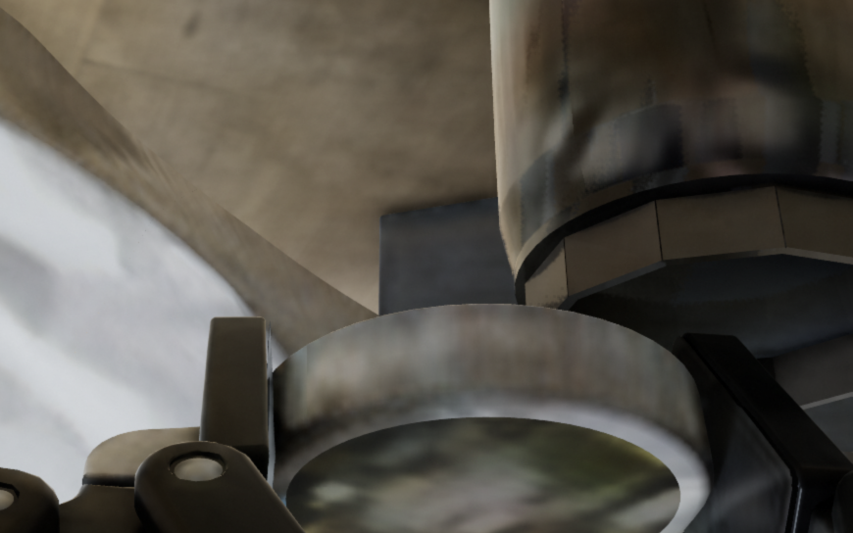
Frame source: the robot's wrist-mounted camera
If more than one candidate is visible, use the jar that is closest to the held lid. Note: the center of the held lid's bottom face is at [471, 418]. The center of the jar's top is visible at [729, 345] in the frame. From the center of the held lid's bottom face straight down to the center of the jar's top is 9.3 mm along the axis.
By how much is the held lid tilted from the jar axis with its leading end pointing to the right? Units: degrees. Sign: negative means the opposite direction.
-2
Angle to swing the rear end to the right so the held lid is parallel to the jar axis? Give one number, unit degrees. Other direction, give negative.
-2
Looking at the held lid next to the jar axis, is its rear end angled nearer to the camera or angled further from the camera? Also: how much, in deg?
5° nearer
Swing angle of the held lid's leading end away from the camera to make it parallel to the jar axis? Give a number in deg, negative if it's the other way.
-5
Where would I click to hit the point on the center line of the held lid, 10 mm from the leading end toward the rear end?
[475, 492]
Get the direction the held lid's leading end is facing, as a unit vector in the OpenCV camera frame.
[0.06, -0.81, 0.58]
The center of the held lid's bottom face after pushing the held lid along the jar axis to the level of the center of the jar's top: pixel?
[469, 350]
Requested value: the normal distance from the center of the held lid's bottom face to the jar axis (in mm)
31.7
